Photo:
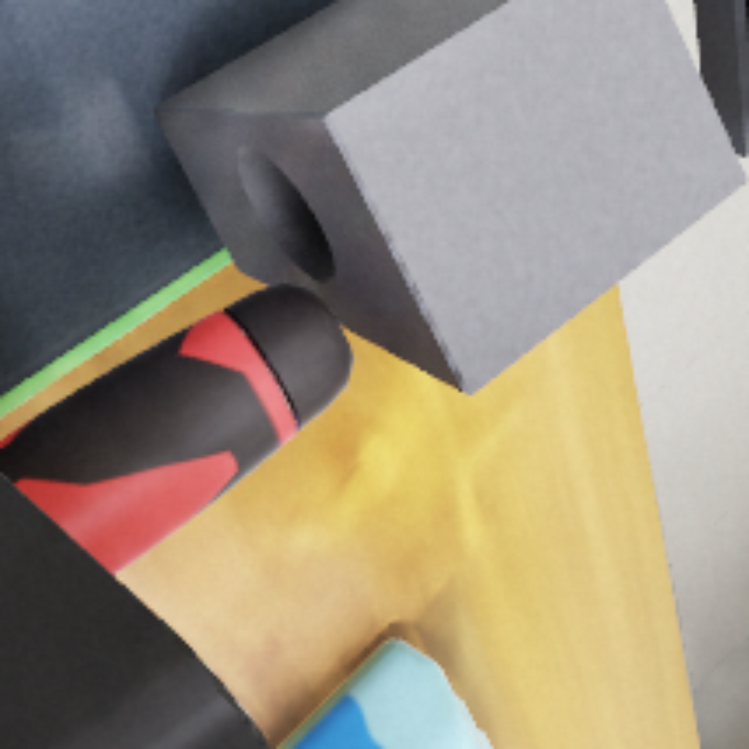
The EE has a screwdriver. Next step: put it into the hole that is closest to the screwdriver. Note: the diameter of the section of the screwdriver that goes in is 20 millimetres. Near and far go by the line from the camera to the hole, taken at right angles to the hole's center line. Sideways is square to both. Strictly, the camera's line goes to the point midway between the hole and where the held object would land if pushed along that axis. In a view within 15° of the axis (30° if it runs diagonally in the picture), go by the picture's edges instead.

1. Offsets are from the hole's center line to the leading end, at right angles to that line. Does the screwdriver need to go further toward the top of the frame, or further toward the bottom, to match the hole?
Further toward the top
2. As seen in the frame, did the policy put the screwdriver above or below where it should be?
Below
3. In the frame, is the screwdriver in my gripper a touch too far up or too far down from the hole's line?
down
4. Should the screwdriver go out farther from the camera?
Yes
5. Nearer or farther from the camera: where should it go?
farther
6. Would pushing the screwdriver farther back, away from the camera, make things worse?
No
